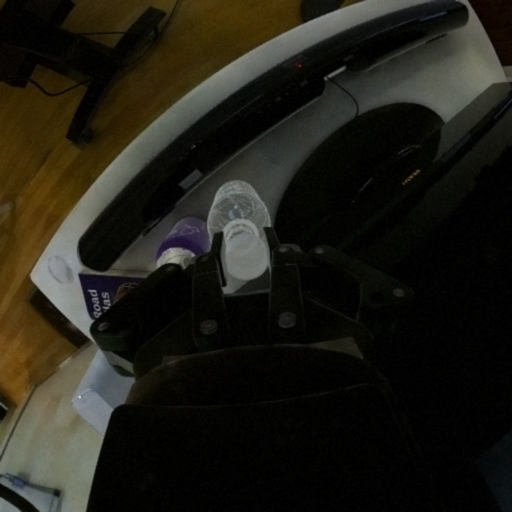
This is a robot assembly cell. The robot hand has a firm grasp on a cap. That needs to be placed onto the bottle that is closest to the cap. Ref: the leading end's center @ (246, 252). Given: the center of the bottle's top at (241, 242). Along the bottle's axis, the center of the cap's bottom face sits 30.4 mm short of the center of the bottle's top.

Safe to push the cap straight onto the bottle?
No. Tilt the cap's back end 2° to the right and 4° toward the viewer, pivoting on its leading end. Move the cap 2.6 mm to the left and 3.4 mm away from the viewer. Then guide it straight on.

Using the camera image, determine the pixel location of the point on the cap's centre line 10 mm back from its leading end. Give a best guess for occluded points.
(246, 259)

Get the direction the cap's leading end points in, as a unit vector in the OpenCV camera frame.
[-0.06, -0.46, 0.89]

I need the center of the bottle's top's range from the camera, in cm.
20.3 cm

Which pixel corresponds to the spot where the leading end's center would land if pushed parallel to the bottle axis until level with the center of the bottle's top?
(243, 238)

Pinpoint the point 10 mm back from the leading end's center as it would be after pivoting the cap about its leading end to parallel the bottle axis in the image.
(247, 258)
